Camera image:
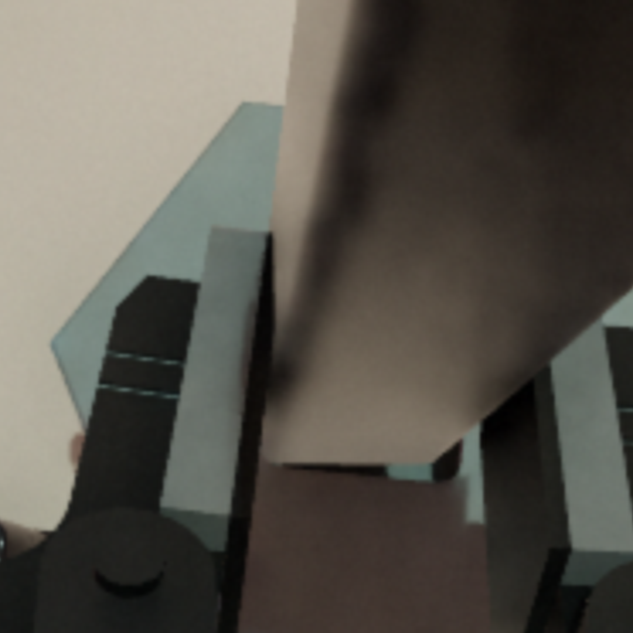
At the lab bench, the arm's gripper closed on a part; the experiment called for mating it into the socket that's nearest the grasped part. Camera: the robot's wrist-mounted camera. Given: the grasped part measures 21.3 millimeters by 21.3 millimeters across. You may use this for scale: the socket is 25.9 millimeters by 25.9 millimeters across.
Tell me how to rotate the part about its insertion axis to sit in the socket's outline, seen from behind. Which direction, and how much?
Clockwise, 6.1 degrees
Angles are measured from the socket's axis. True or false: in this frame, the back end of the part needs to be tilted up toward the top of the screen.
True
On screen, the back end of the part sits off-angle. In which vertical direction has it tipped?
Down
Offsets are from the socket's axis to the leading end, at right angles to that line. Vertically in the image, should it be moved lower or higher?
Higher
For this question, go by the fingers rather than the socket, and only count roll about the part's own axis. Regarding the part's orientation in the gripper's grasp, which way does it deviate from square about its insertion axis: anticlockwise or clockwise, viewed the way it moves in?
Anticlockwise
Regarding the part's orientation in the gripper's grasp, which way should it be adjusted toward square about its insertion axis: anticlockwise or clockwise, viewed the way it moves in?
Clockwise
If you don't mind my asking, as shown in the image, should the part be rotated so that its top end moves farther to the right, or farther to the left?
Its top end should move 6.4° farther to the left.
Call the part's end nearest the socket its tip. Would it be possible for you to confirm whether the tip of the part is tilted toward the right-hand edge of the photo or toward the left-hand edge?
It is tilted toward the left-hand edge.
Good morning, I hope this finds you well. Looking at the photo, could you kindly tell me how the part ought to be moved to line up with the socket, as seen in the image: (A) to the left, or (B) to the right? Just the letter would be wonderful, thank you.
B
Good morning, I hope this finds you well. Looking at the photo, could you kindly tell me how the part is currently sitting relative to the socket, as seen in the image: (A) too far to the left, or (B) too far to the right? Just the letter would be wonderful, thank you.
A
